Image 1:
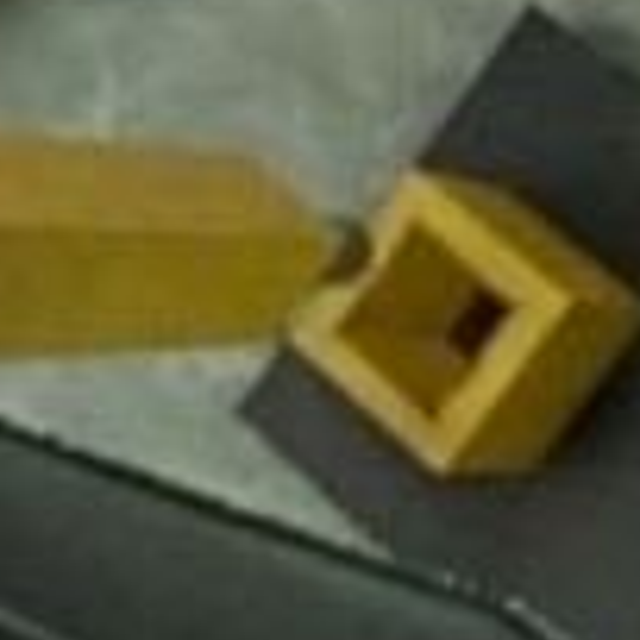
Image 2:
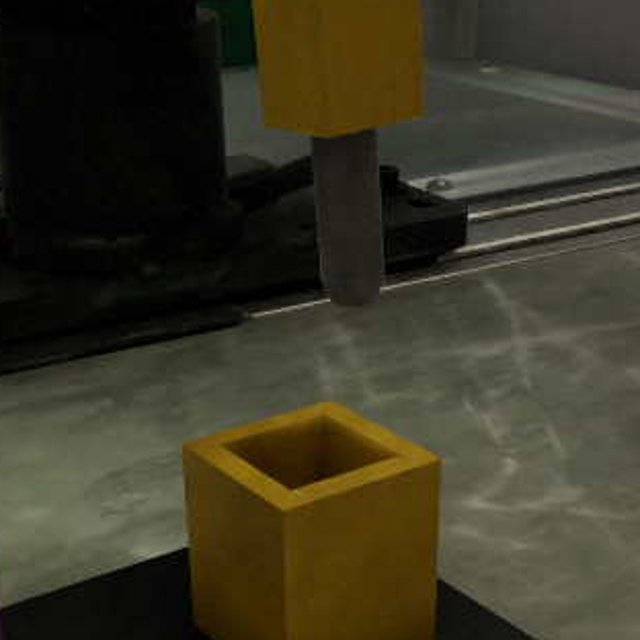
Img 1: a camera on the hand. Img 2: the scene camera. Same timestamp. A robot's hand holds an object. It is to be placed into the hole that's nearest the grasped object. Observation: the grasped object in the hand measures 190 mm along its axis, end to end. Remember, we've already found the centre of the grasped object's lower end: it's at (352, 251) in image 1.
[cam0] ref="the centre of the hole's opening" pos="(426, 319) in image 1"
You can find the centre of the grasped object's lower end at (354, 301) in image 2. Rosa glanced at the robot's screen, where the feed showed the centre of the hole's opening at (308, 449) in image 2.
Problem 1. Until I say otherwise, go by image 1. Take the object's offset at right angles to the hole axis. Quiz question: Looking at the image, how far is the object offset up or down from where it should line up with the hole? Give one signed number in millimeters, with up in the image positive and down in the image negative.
+6.6 mm
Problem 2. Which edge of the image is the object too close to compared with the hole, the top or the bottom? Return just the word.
top
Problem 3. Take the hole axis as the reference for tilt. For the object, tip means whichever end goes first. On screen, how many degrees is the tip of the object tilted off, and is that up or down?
4°, up
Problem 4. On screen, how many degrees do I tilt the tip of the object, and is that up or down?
4°, down
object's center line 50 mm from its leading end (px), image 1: (114, 247)
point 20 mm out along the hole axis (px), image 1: (354, 312)
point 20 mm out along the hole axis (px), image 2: (306, 309)
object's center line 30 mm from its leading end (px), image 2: (338, 50)
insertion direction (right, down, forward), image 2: [0.04, 0.86, 0.50]
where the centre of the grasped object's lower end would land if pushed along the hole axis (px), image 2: (354, 456)
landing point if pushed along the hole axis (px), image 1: (430, 263)
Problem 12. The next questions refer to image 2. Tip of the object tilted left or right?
Right
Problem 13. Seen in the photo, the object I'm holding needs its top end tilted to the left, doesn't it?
No
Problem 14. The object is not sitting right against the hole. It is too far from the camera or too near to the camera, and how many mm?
Too near to the camera, by 2.4 mm.
